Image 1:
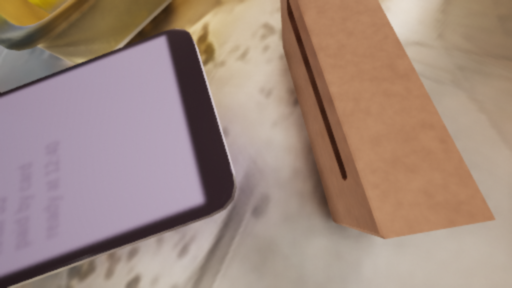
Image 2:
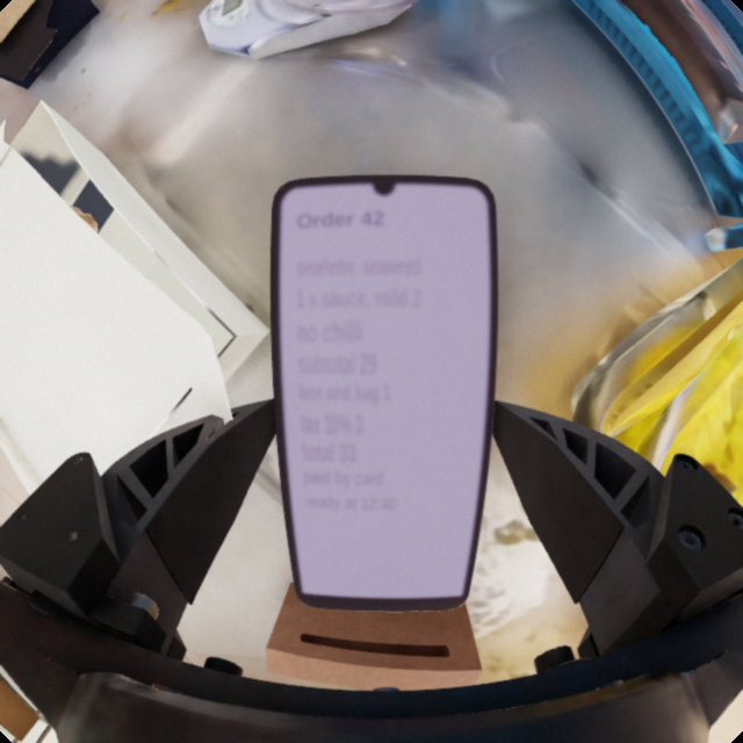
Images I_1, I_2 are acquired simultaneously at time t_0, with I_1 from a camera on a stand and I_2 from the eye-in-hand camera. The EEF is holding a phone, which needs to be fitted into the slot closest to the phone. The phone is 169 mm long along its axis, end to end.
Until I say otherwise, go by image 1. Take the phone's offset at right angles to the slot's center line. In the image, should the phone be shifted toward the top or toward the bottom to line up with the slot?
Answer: Toward the bottom

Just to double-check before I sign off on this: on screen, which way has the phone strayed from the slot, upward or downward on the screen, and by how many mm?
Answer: Upward, 0.8 mm
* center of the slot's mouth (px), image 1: (310, 77)

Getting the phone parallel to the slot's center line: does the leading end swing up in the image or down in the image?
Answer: down

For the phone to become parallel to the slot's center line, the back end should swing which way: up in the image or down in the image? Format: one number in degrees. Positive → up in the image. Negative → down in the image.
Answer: 6
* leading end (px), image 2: (381, 608)
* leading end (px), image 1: (212, 100)
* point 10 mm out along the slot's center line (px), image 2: (378, 635)
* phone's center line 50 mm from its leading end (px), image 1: (81, 149)
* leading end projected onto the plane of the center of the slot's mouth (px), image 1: (314, 74)

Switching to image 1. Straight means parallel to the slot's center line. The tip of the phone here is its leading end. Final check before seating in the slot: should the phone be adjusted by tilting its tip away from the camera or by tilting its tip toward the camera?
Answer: It should be adjusted by tilting its tip 6° toward the camera.
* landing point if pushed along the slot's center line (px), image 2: (370, 654)
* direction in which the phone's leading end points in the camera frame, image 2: [0.00, 0.99, 0.15]
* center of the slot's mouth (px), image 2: (375, 646)
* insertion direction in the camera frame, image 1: [0.97, -0.22, -0.10]
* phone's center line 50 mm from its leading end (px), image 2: (382, 517)

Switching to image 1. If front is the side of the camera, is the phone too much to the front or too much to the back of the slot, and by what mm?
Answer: Too much to the front, 6.0 mm.

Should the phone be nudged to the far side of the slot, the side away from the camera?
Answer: Yes
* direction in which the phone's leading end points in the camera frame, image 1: [0.94, -0.34, -0.02]
